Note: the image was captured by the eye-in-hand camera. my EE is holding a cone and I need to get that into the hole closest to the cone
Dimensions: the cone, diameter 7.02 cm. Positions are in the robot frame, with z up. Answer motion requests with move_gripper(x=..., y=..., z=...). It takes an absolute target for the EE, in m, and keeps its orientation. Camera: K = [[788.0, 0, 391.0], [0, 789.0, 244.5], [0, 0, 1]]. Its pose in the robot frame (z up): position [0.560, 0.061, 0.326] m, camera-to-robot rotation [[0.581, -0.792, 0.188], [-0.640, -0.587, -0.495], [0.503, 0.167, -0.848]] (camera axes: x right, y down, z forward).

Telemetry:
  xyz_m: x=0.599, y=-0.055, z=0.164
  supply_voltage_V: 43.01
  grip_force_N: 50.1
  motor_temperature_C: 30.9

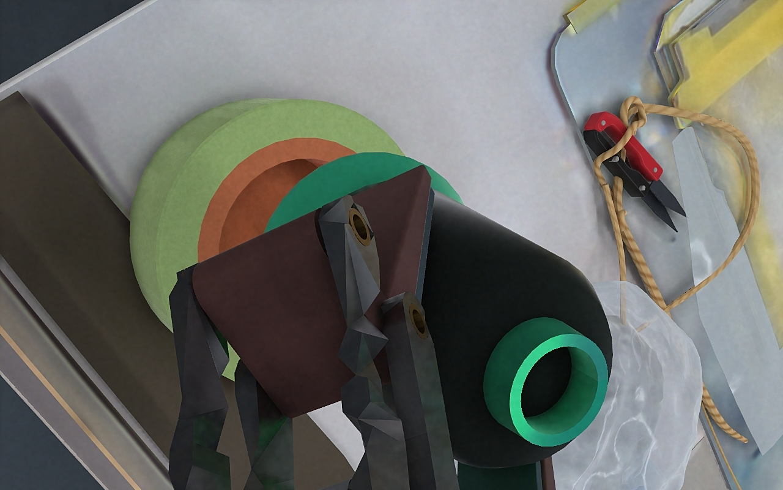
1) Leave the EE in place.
move_gripper(x=0.599, y=-0.055, z=0.164)
